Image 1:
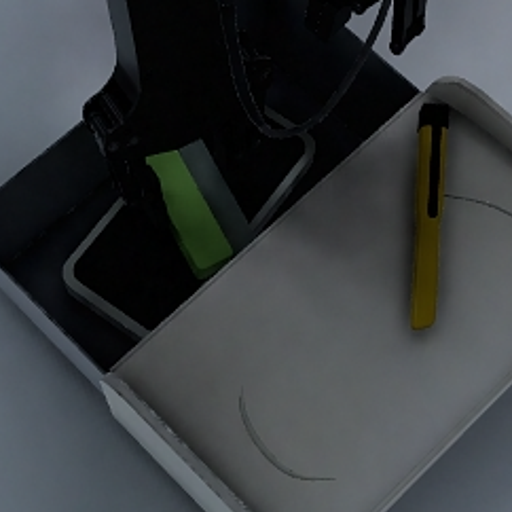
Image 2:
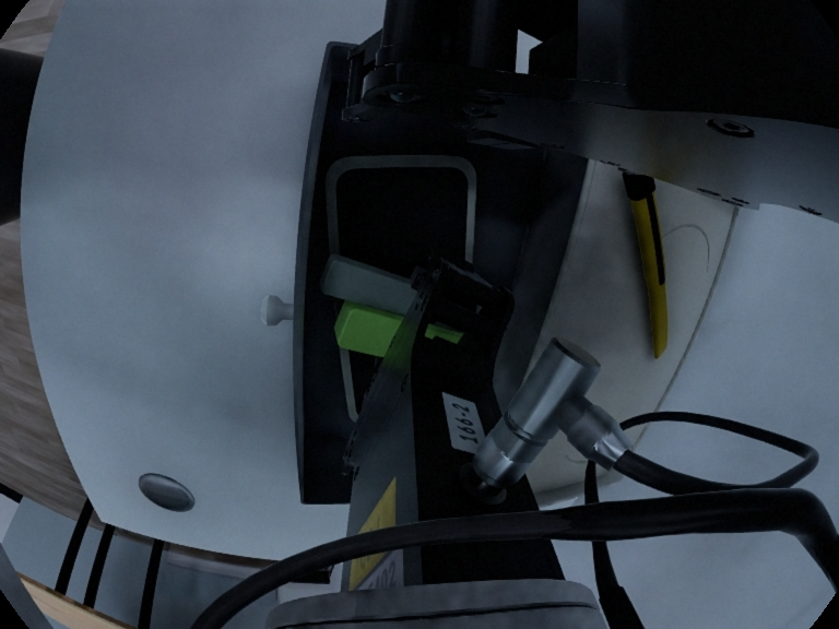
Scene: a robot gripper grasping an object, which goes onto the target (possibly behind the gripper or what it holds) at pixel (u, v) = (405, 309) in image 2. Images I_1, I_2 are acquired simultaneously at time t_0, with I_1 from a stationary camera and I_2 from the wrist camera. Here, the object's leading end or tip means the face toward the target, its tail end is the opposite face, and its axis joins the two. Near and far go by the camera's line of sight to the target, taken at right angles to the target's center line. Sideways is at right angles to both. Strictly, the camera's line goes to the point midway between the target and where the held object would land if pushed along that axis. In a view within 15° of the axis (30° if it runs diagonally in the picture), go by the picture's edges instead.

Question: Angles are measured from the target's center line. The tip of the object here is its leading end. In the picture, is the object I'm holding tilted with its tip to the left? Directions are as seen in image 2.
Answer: Yes

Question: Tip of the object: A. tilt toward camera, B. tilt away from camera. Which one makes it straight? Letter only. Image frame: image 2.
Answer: B
